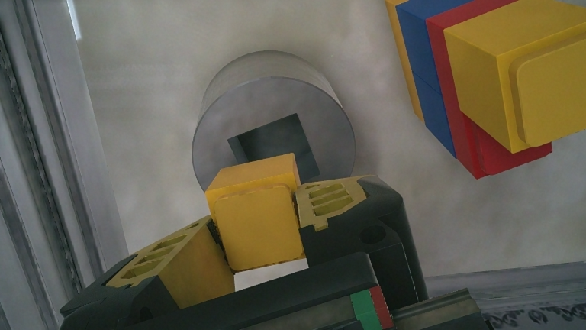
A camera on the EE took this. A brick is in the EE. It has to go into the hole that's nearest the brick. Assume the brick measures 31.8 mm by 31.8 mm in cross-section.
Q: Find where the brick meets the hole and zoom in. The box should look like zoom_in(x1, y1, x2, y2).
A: zoom_in(90, 40, 380, 330)
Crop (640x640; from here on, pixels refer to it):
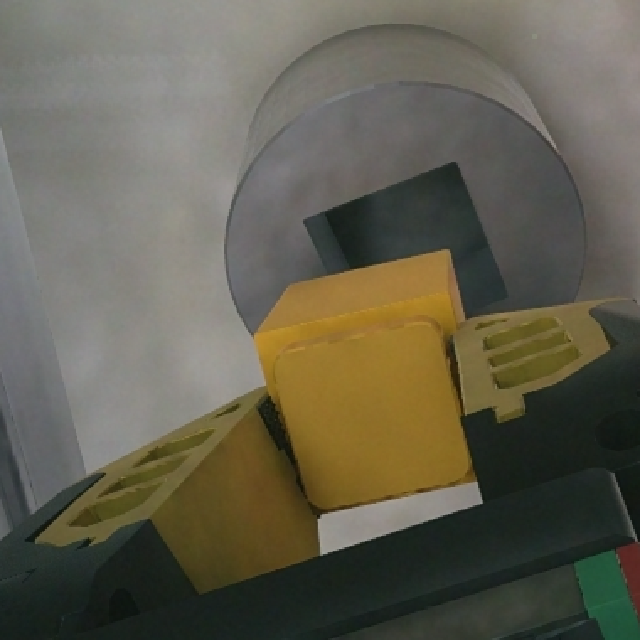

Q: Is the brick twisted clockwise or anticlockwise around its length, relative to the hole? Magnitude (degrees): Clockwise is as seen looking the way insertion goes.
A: Clockwise, 8°

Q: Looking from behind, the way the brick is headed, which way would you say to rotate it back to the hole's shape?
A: Counterclockwise.

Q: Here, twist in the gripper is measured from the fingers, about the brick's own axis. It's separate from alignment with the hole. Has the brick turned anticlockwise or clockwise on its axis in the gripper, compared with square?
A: Clockwise

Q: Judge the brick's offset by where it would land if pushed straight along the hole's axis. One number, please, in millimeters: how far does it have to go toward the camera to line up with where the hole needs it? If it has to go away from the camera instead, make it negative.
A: +12 mm

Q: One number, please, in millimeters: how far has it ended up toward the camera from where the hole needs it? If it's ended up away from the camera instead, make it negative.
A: -12 mm

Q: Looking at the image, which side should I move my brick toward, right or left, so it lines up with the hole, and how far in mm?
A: Right, 6 mm

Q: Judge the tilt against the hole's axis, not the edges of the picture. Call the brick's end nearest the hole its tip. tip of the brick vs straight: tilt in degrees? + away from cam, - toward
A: +15°

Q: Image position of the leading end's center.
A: (387, 344)

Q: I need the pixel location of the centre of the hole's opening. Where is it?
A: (408, 259)

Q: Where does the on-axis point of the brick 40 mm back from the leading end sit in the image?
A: (373, 411)

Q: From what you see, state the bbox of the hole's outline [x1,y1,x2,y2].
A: [301, 160, 509, 350]

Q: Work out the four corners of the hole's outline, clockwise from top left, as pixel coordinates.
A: (301, 219), (456, 160), (509, 296), (364, 350)

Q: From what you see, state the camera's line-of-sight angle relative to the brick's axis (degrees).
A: 16°

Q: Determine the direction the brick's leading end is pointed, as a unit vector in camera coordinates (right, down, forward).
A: [0.00, -0.20, 0.98]

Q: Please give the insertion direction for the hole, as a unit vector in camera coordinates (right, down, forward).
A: [-0.09, -0.44, 0.89]

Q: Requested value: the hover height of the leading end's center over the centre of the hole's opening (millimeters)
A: 13 mm

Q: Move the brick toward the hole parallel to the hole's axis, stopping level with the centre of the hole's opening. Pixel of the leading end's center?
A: (385, 312)

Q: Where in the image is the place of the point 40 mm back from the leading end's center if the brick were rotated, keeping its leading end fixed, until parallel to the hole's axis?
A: (398, 469)
